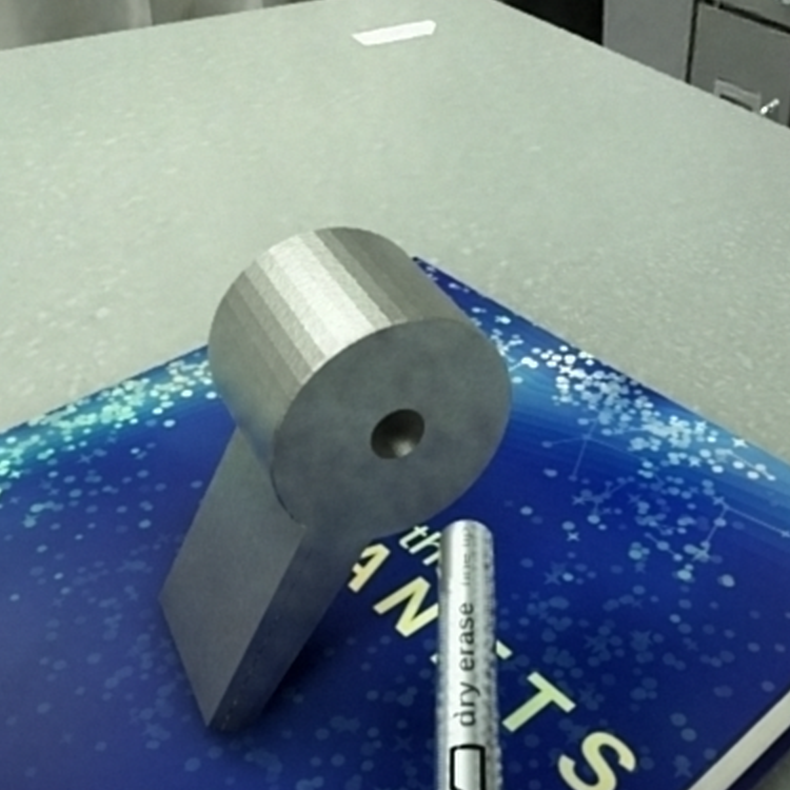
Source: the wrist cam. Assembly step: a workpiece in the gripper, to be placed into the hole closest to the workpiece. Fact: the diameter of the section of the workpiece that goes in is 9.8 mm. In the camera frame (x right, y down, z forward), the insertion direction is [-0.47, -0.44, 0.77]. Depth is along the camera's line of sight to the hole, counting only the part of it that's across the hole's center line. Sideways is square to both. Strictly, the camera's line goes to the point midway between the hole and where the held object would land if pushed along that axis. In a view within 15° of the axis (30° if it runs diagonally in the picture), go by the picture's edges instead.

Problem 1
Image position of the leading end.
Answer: [465, 538]
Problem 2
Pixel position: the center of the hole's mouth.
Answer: [397, 434]
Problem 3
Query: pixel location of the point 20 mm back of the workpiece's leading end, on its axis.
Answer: [466, 623]
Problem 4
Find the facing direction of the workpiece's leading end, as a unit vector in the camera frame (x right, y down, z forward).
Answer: [-0.02, -0.50, 0.87]
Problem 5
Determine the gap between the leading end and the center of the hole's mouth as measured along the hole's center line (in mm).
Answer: 27.5
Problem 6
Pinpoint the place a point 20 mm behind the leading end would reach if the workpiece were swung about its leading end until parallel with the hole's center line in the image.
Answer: [520, 612]
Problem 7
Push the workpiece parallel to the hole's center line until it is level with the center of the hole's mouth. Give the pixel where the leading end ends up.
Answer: [403, 452]
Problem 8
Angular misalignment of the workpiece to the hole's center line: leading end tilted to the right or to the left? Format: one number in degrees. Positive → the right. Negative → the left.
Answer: 24
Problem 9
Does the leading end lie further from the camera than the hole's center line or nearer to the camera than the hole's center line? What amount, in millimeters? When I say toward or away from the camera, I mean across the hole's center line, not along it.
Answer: 5.0 mm further
